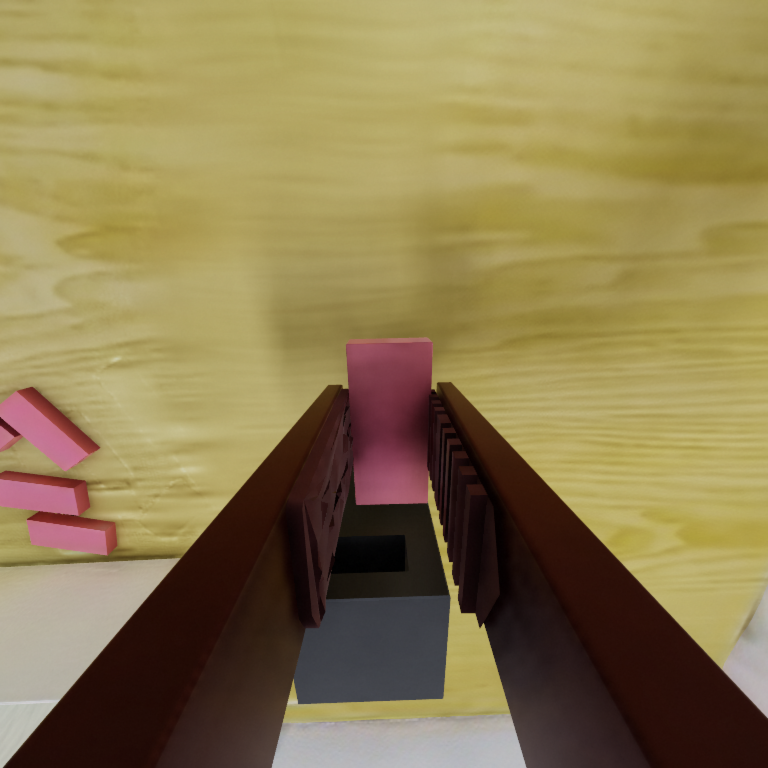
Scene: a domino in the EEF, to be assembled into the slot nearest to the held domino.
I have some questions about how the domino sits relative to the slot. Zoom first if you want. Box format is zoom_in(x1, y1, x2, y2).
zoom_in(260, 280, 620, 640)
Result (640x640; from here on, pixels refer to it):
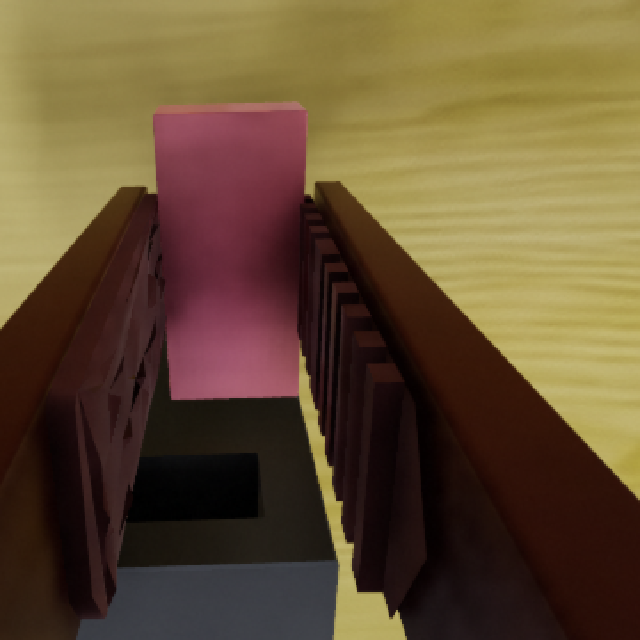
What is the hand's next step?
Move the domino 8.5 mm to the left and 5.8 mm nearer to the camera. Then slide it straight in.
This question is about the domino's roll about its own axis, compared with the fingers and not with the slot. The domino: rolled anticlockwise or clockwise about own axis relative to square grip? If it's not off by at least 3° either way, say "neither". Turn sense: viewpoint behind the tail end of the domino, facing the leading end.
neither
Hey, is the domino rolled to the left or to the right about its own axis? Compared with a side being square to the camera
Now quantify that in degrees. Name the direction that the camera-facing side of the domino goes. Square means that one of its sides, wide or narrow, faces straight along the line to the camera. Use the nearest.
Right, 1.5°
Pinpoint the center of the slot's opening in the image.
(184, 485)
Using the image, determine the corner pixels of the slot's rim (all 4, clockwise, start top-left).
(114, 457), (257, 452), (265, 517), (100, 523)
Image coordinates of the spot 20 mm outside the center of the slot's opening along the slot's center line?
(179, 382)
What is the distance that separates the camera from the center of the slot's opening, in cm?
9.4 cm
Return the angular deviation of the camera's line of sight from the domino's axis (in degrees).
50.4°
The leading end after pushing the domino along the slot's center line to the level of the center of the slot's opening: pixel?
(234, 453)
